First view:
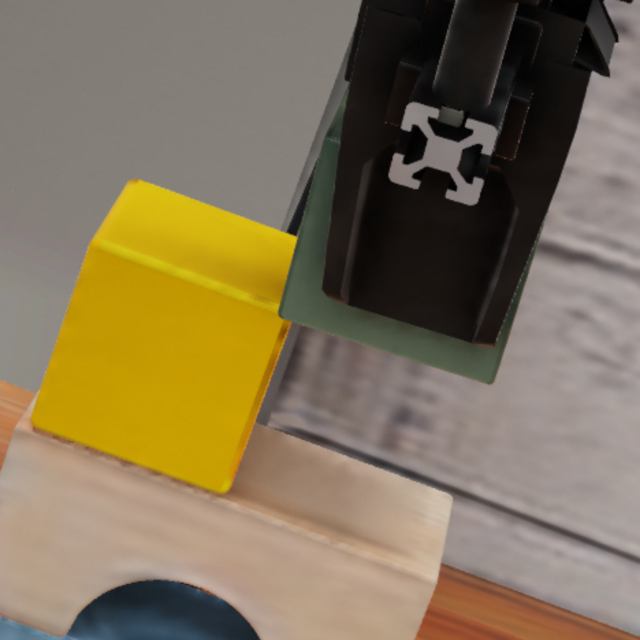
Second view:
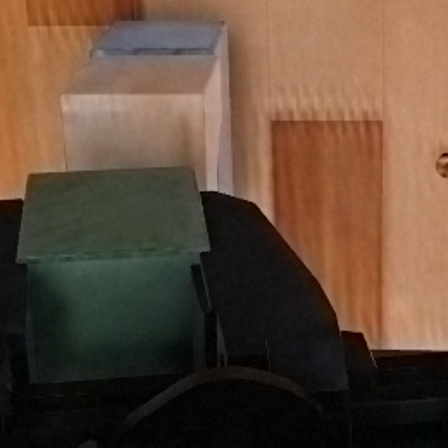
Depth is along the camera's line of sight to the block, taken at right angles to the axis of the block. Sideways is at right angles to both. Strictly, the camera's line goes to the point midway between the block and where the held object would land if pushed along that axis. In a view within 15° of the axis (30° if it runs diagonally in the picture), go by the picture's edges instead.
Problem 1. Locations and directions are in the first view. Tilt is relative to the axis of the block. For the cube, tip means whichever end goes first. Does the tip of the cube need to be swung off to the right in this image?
No.
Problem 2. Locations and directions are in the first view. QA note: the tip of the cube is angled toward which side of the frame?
Right
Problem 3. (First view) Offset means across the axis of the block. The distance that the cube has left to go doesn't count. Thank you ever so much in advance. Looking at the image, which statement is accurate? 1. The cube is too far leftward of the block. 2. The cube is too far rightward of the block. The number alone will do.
1
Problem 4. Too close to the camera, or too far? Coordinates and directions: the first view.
Too close.
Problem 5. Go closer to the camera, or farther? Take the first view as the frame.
Farther.
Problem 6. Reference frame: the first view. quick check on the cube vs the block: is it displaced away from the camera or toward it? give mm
toward the camera, 3 mm
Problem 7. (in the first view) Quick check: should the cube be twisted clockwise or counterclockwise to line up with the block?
counterclockwise
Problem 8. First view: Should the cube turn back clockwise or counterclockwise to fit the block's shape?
counterclockwise
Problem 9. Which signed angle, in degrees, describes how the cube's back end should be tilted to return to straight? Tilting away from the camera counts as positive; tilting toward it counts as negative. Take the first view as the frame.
+12.8°
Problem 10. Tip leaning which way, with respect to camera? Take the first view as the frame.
Away from the camera.
